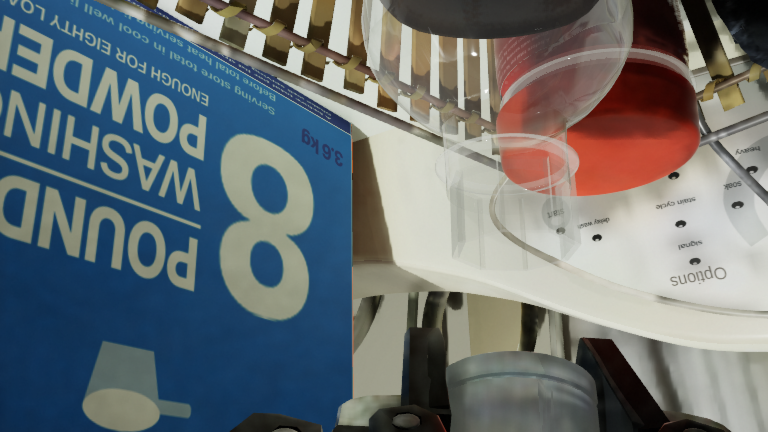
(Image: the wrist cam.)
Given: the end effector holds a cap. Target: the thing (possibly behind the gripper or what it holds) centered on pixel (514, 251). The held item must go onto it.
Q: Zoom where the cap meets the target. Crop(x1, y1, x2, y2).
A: crop(360, 82, 710, 432)
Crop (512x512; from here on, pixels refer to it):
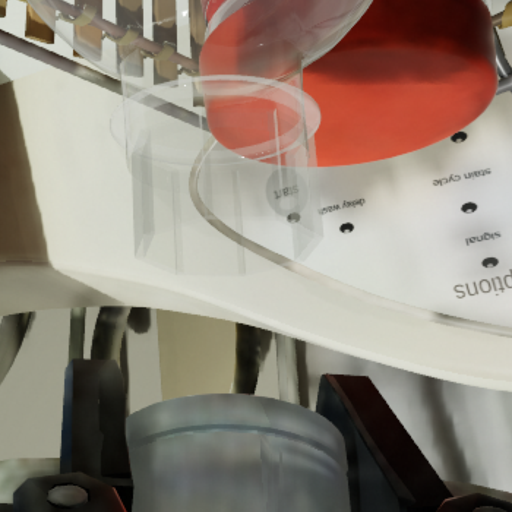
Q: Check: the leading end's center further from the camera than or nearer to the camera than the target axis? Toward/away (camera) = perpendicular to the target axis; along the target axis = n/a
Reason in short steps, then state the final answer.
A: Leading end at (225, 447), target at (226, 248)
Gap along the axis ≈ 27.2 mm
Pushed straight on, it lands at (214, 255)
Its miss has a component of 6.0 px further from the camera
Scale that way ≈ 2.33 px/mm
Offset = 6.0 / 2.33 = 2.6 mm
Final answer: further
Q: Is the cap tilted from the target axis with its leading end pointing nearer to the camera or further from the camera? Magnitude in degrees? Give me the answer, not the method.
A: 15 degrees further
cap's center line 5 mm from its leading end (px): (227, 482)
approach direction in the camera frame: [0.00, -0.93, 0.38]
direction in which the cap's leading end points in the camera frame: [0.06, -0.80, 0.60]
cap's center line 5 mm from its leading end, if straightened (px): (228, 485)
